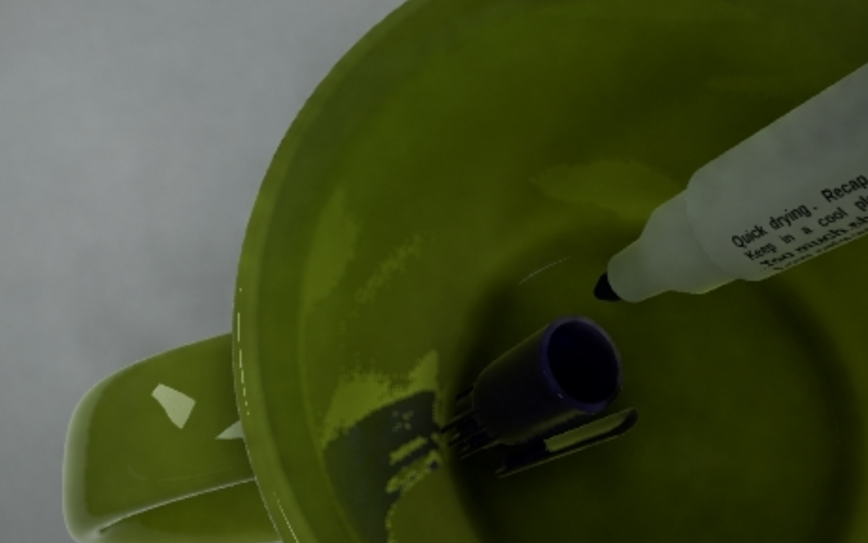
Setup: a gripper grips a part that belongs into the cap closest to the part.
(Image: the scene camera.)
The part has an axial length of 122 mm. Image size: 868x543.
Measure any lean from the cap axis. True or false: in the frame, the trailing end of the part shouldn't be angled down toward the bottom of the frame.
True
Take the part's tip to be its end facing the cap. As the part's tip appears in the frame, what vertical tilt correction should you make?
Tip tilted down
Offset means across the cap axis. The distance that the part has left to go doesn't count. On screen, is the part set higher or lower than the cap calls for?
higher
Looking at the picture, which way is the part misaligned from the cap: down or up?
Up
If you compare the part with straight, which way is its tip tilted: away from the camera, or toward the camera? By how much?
Away from the camera, 2 degrees
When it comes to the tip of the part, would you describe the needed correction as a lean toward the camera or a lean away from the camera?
Toward
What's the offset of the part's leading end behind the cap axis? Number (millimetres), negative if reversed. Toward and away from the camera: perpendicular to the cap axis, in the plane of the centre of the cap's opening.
-0.4
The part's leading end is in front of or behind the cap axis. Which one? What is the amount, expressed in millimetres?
0.4 mm in front
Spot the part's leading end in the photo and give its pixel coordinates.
[597, 294]
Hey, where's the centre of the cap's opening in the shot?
[583, 361]
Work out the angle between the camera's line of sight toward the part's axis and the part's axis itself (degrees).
41
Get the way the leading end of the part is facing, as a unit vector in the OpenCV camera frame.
[-0.49, 0.43, 0.76]
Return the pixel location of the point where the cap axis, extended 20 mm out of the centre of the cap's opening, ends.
[664, 316]
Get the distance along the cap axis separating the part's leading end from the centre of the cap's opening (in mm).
11.1
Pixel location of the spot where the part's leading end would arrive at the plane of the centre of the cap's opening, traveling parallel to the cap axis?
[557, 320]
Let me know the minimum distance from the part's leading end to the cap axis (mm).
7.5
